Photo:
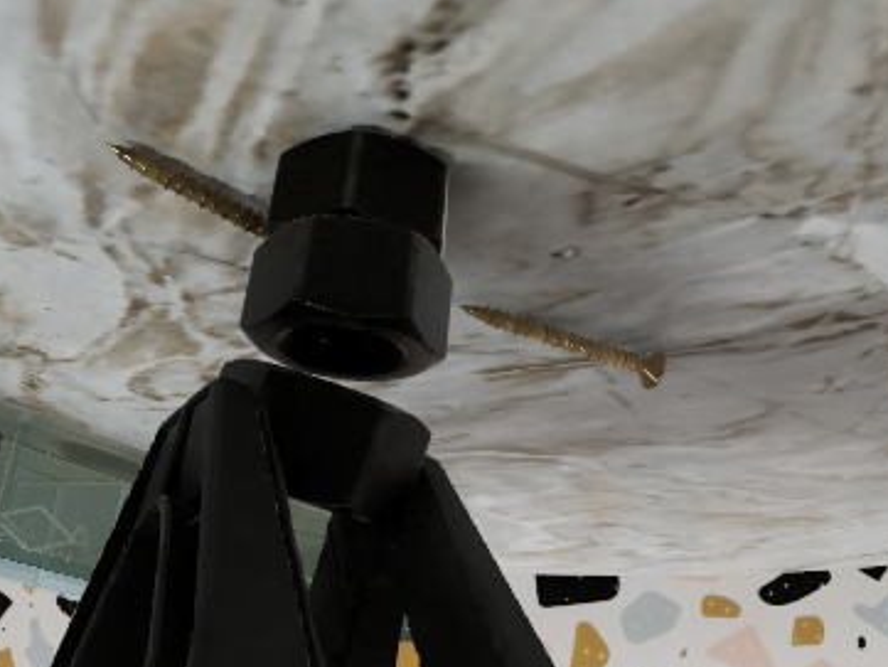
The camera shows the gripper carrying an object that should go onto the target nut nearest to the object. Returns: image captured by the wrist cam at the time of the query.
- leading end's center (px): x=330, y=390
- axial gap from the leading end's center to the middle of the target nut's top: 5 mm

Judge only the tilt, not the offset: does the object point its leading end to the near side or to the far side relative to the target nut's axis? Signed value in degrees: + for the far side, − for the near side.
-12
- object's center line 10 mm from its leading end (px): x=299, y=477

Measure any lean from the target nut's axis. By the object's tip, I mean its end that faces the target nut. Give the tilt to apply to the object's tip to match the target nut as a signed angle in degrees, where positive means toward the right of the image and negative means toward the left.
-11°
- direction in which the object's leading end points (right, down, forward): [0.34, -0.91, 0.25]

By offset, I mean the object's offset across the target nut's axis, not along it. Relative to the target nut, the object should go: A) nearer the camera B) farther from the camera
B
